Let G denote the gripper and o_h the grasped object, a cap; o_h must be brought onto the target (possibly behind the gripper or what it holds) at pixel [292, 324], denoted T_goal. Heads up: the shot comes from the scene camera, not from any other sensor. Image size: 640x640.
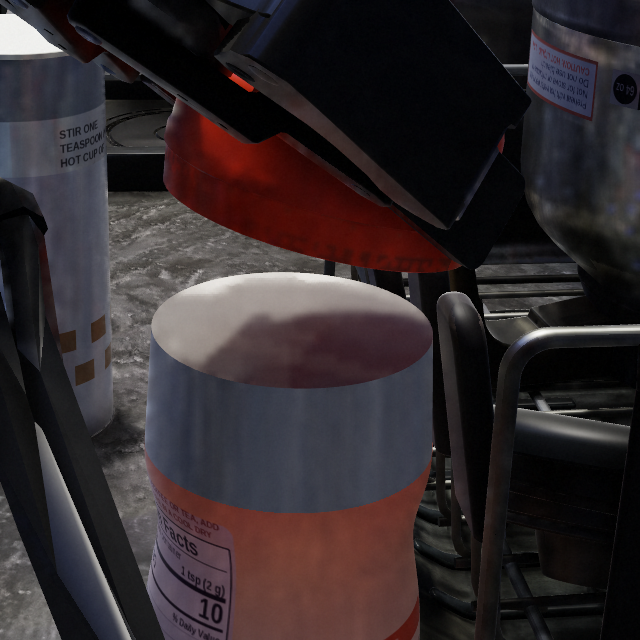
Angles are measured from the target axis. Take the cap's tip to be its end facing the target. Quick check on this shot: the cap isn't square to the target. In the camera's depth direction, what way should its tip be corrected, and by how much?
Away from the camera, 5.3°
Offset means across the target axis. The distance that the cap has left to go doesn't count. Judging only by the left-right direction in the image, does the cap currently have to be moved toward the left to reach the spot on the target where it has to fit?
Yes
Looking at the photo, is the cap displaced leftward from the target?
No
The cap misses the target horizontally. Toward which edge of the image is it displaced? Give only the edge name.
right
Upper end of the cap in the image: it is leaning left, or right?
right
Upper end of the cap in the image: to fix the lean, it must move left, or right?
left
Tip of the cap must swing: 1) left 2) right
2
